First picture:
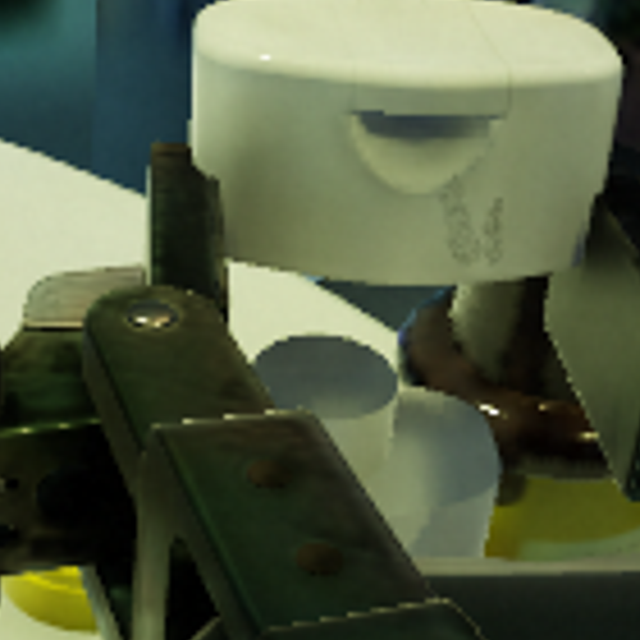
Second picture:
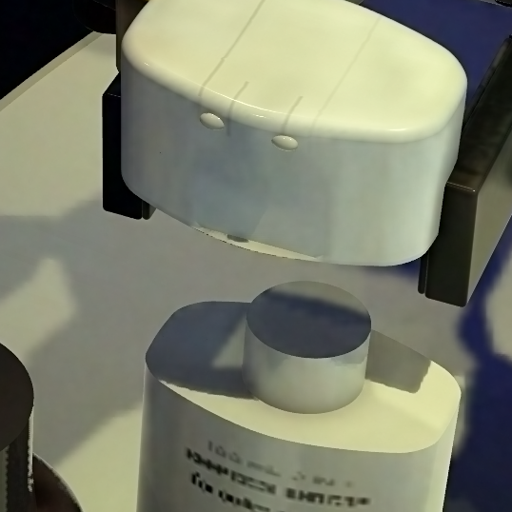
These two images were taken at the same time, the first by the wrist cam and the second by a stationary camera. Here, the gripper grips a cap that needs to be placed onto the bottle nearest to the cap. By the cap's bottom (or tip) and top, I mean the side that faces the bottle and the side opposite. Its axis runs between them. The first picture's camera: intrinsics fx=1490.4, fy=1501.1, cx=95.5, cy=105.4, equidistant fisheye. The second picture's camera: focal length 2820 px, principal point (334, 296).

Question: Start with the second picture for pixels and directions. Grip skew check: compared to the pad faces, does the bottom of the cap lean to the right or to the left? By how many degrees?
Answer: left, 0.7°
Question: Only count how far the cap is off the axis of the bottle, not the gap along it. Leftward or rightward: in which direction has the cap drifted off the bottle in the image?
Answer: Leftward
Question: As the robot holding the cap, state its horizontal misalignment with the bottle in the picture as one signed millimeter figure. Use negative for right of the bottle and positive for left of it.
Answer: +5.1 mm
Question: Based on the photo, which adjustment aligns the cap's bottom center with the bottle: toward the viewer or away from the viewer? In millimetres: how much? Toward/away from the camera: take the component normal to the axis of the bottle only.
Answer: toward, 2.6 mm
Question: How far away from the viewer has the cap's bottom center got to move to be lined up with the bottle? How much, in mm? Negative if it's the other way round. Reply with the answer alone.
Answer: -2.6
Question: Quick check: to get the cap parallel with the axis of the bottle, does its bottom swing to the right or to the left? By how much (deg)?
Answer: left, 1.5°
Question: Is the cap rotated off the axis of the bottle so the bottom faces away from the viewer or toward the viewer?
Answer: away
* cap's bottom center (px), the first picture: (390, 224)
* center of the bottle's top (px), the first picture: (324, 374)
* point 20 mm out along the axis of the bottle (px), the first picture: (339, 228)
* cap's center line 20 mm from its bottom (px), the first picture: (407, 56)
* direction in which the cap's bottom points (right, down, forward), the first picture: [-0.02, 0.93, 0.36]
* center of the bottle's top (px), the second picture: (309, 318)
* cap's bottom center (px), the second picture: (286, 186)
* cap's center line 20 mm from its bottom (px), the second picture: (292, 71)
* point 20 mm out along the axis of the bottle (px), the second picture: (320, 207)
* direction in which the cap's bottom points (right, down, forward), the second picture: [-0.06, 0.75, 0.66]
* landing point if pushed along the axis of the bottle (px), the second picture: (274, 304)
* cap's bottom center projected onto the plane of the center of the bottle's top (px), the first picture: (371, 379)
